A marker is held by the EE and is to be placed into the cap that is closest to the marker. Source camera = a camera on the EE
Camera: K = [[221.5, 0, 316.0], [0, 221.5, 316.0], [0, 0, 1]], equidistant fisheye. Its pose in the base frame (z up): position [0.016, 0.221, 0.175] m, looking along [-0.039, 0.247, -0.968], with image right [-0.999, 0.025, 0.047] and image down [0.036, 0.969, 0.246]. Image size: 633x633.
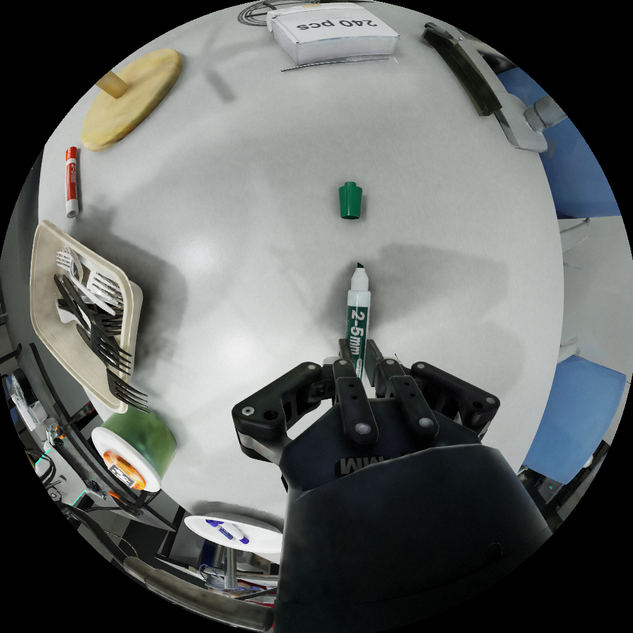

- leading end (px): [359, 262]
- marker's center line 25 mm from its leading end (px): [358, 294]
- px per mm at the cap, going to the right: 1.3
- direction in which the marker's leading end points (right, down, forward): [0.04, -0.99, -0.13]

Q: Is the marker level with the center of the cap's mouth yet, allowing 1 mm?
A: no
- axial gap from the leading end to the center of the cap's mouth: 34.1 mm
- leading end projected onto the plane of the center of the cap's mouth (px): [360, 218]

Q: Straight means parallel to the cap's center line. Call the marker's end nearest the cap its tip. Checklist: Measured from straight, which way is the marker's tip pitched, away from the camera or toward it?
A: The tip is pitched 7° away from the camera.

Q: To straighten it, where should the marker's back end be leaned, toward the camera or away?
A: It should be leaned away from the camera.

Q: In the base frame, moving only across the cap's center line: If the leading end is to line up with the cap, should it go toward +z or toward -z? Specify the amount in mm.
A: Can't tell exactly from this view: probably between 6.0 mm -z and 6.0 mm +z. I'd look again from closer, or from another side.

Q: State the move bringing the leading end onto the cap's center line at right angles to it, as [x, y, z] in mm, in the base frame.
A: [7.7, -0.3, 1.4]

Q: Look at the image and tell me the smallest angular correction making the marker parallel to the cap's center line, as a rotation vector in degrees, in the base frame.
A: [-7, 0, 2]

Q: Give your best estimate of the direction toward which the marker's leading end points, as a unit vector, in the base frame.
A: [-0.07, -0.99, -0.12]

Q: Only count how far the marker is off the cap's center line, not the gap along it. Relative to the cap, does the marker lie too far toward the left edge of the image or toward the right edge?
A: It lies too far toward the right edge.

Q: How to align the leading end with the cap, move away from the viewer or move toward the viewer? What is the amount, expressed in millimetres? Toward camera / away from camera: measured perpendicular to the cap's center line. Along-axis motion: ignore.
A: Hard to tell from this view: probably between 11.0 mm toward and 5.0 mm away. I'd look again from closer, or from another side.

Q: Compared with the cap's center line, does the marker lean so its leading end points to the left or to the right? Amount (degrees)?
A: 0°
